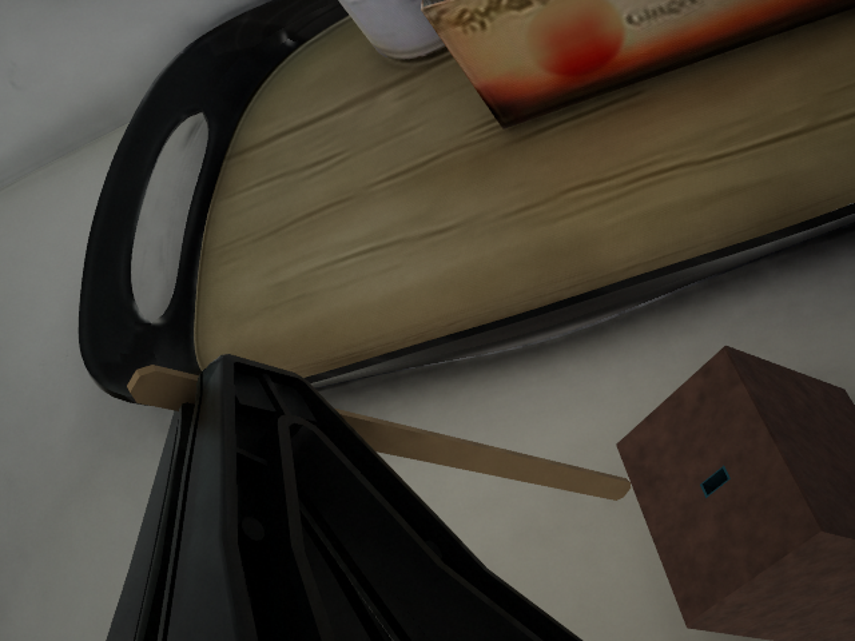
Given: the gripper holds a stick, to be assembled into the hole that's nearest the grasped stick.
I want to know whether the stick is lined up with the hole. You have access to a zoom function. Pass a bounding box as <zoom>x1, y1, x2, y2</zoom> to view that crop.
<zoom>420, 311, 750, 641</zoom>
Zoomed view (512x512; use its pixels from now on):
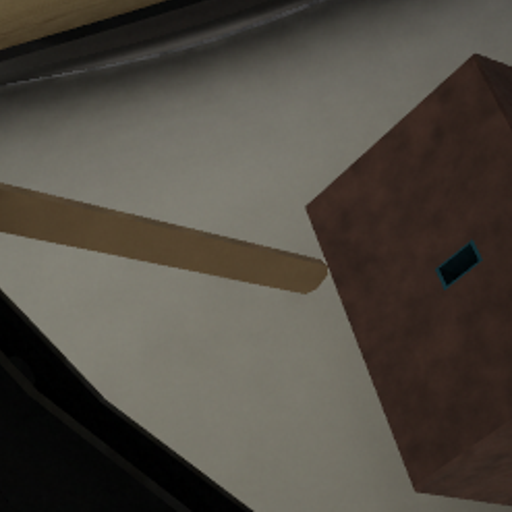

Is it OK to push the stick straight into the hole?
Not yet. Swing the stick's rear end 16 degrees further from the camera, pivoting on its leading end. Turn it 18 degrees clockwise, as seen from its rear end. Shift the stick 6.2 mm toward the top of the picture and 3.9 mm further from the camera. Then guide it straight in.
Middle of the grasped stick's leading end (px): [319, 278]
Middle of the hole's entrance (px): [458, 264]
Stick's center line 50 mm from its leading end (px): [67, 222]
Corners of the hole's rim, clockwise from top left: [438, 268], [470, 243], [478, 260], [446, 286]
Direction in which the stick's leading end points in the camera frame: [0.67, 0.24, 0.70]
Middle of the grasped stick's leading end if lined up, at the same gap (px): [309, 225]
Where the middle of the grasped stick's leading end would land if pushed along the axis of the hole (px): [470, 314]
